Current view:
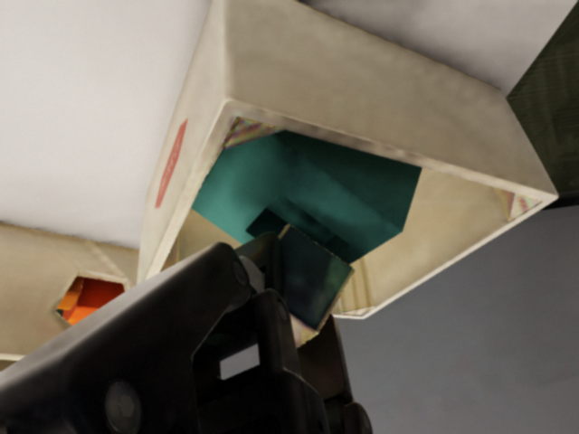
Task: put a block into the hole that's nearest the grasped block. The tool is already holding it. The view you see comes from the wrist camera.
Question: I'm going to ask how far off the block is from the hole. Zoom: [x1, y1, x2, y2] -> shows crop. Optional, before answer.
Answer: [190, 90, 460, 360]
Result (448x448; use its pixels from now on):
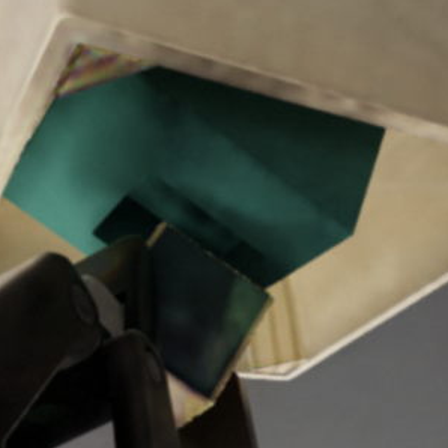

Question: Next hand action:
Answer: Tilt the block's rear end 7° to the right and 8° toward the viewer, pivoting on its leading end. Turn it 11° clockwise, as seen from its rear end. Shift the block 9.5 mm to the left and 1.7 mm toward the viewer. Then push it straight in.

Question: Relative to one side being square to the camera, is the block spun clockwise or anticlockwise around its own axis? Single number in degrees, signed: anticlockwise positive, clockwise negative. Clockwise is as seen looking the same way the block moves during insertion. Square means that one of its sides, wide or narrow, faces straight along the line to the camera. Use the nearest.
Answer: -2
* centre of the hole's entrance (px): [173, 244]
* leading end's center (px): [200, 282]
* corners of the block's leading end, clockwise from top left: [163, 218], [276, 296], [233, 337], [136, 269]
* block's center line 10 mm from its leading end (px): [178, 315]
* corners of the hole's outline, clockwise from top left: [148, 169], [266, 257], [193, 307], [90, 233]
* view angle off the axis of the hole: 53°
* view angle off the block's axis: 63°
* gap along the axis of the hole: 4.8 mm
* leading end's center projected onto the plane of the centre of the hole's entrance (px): [207, 267]
